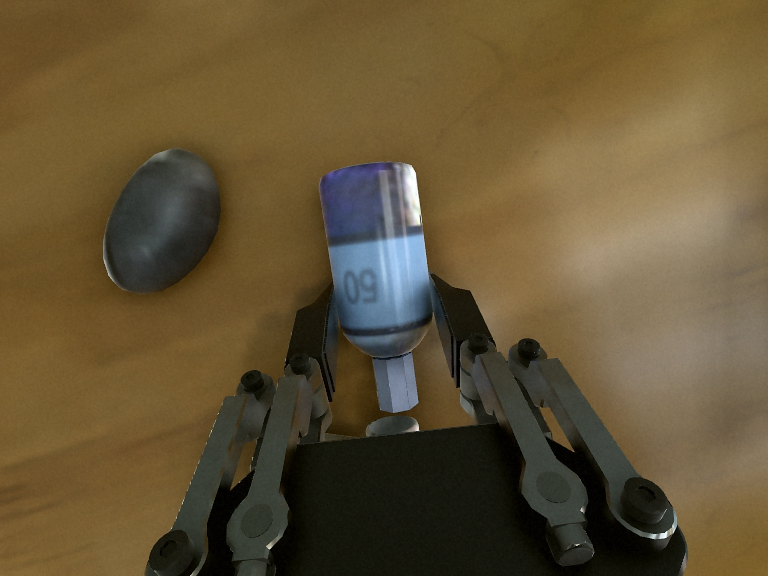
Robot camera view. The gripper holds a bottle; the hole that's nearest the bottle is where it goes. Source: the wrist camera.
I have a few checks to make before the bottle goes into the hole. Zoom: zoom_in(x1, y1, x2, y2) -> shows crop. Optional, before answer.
zoom_in(300, 270, 520, 490)
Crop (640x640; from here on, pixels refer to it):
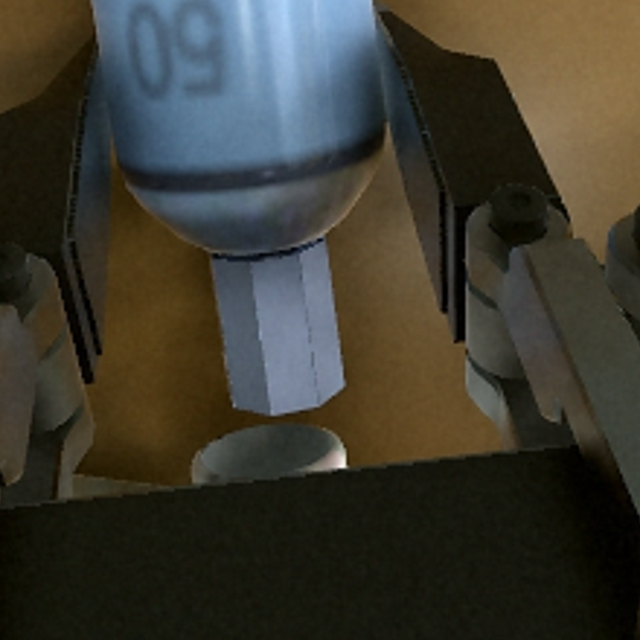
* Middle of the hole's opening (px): (266, 449)
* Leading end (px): (285, 387)
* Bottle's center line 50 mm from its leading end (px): (239, 51)
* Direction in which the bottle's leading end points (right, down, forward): [0.14, 0.98, 0.13]
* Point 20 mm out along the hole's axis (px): (248, 312)
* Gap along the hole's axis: 8 mm
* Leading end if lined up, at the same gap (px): (259, 397)
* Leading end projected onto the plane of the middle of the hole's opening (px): (292, 438)
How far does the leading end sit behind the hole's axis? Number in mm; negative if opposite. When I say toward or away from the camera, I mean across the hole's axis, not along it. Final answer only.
+3
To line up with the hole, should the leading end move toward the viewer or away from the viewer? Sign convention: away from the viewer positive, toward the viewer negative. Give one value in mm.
-3
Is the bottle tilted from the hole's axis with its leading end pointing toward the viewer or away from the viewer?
Away
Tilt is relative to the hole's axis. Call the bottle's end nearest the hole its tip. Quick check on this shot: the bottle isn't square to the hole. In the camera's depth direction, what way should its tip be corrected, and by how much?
Toward the camera, 6°
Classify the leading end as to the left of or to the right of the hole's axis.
Right
